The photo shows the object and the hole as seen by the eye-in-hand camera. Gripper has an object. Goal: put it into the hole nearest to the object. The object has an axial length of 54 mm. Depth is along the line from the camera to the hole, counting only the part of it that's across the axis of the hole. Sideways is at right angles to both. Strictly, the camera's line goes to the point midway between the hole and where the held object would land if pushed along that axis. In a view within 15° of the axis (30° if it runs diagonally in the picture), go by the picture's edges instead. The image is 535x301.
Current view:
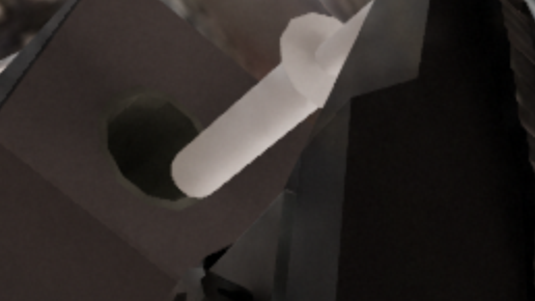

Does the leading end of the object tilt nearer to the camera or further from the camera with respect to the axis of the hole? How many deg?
8.0° further
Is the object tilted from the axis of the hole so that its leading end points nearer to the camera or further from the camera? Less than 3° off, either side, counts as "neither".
further
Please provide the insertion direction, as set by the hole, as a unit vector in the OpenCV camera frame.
[-0.59, 0.53, 0.61]
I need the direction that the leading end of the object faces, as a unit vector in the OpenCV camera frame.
[-0.51, 0.48, 0.71]
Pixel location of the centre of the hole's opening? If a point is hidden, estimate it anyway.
(157, 146)
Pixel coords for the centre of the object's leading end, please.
(194, 173)
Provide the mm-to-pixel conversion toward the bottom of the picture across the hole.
10.7
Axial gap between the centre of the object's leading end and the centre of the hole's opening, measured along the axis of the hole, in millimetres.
1 mm
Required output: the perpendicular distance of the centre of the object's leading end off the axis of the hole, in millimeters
4
